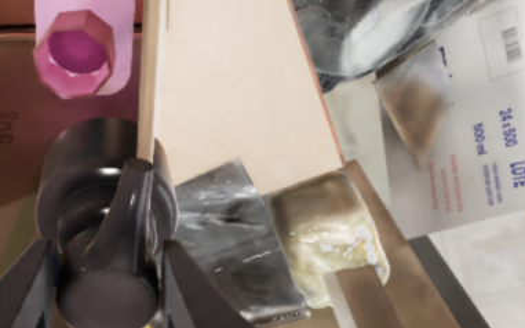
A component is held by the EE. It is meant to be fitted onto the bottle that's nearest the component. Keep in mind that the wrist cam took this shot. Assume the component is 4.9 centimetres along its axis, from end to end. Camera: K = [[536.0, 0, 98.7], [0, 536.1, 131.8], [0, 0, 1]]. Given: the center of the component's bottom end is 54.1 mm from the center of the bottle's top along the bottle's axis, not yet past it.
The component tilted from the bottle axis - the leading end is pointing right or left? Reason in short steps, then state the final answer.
Leading end at [106, 173]
30 mm back along its center line: [107, 243]
If it were straight, that would be at [96, 245]
The difference has a component of 10.0 px right
At about 4.32 px/mm, that's 10.0 / 4.32 = 2.3 mm
Its back end leans asin(2.3 / 30) = 4° that way, so its leading end points left
Final answer: Left
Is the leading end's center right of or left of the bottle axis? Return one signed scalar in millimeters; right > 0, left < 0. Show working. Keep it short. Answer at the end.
Leading end at [106, 173], bottle at [72, 63]
Gap along the axis ≈ 54.1 mm
Pushed straight on, it lands at [117, 91]
Its miss has a component of 49.9 px right
Scale that way ≈ 2.75 px/mm
Offset = 49.9 / 2.75 = 18.1 mm
Final answer: 18.1
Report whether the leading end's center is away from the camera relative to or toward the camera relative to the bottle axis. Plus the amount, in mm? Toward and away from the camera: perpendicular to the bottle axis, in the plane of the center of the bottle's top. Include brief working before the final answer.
Leading end at [106, 173], bottle at [72, 63]
Gap along the axis ≈ 54.1 mm
Pushed straight on, it lands at [117, 91]
Its miss has a component of 16.7 px away from the camera
Scale that way ≈ 2.52 px/mm
Offset = 16.7 / 2.52 = 6.6 mm
Final answer: 6.6 mm away
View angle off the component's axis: 32°
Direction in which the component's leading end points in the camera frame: [0.00, -0.47, 0.88]
